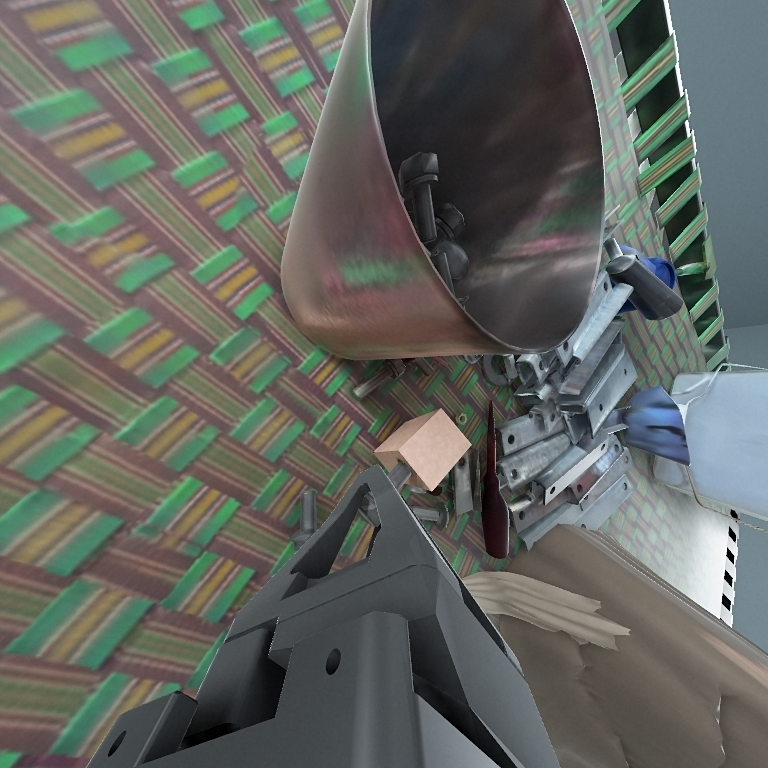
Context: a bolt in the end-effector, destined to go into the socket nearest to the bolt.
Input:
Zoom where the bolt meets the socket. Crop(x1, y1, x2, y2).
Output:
crop(330, 420, 430, 520)
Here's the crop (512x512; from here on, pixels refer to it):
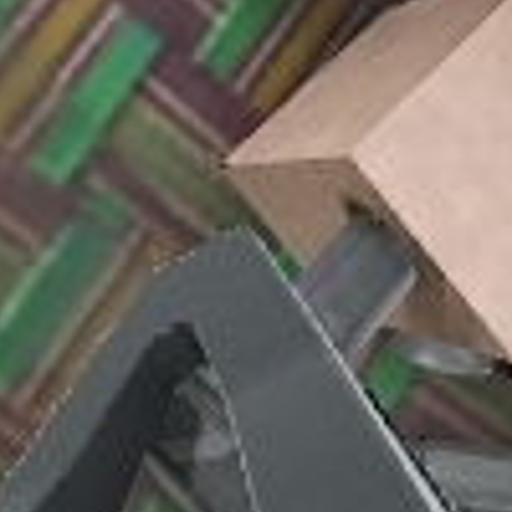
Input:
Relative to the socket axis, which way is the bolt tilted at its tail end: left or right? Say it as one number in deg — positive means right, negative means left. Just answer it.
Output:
3
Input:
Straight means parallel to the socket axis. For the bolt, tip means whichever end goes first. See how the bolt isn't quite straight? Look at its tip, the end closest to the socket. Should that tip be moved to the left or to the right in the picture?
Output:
Right
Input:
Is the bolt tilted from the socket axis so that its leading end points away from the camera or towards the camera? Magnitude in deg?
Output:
away, 4°
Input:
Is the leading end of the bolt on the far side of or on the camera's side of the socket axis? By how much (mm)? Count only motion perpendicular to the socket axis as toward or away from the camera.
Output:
Hard to tell from this view: probably between 17.0 mm to the camera's side and 5.0 mm to the camera's side. I'd look again from closer, or from another side.
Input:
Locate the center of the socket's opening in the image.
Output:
(381, 238)
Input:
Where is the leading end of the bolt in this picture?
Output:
(388, 242)
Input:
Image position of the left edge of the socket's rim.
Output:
(344, 199)
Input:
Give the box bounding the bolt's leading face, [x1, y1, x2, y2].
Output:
[356, 209, 422, 273]
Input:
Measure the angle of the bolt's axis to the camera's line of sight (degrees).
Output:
72°
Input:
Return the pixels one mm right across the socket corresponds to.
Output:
8.2
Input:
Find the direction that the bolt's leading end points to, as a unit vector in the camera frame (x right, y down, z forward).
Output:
[0.67, -0.57, 0.48]
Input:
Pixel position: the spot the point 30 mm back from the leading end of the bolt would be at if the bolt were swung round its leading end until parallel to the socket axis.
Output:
(204, 433)
